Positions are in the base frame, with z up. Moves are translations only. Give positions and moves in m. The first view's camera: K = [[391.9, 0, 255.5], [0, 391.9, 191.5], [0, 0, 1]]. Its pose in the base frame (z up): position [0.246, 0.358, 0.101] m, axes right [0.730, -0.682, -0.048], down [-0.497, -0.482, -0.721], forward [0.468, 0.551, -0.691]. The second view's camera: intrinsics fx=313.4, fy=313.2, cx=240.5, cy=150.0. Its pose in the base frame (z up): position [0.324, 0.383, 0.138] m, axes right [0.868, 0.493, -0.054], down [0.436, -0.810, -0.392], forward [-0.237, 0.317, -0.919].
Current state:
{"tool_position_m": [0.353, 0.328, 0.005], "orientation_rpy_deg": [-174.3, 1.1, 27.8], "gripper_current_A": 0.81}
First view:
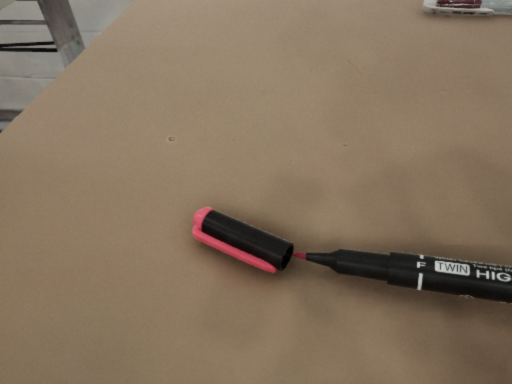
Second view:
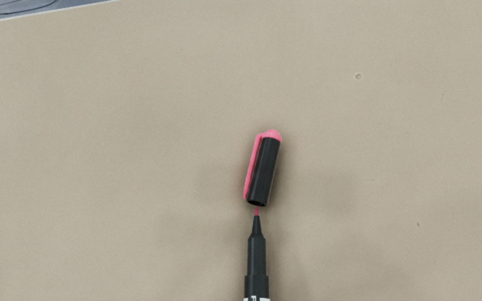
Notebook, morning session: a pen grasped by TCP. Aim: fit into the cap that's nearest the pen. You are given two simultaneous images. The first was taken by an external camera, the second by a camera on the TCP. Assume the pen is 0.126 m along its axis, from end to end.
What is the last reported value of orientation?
[-174.3, 1.1, 27.8]
